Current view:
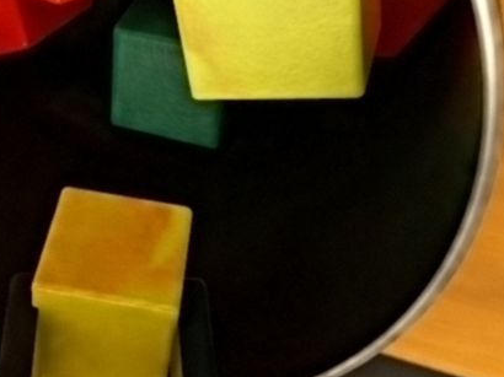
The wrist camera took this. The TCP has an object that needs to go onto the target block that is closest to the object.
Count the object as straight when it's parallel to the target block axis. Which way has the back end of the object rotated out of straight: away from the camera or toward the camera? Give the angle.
Toward the camera, 4°

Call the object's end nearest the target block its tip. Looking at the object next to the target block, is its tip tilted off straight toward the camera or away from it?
Its tip is tilted off away from the camera.

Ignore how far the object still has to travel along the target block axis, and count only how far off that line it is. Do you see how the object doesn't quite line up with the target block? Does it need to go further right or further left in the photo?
It needs to go further left.

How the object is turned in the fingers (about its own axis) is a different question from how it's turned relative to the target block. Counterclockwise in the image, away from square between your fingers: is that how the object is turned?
No

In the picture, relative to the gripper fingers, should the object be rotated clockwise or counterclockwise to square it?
It should be rotated counterclockwise.

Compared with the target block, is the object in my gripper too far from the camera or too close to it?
It's too far from the camera.

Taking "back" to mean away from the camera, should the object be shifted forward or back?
forward

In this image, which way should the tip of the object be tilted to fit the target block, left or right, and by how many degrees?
Right, 11 degrees

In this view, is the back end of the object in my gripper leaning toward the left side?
No

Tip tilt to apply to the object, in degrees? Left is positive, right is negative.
-11°

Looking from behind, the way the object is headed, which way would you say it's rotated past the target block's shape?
Clockwise.
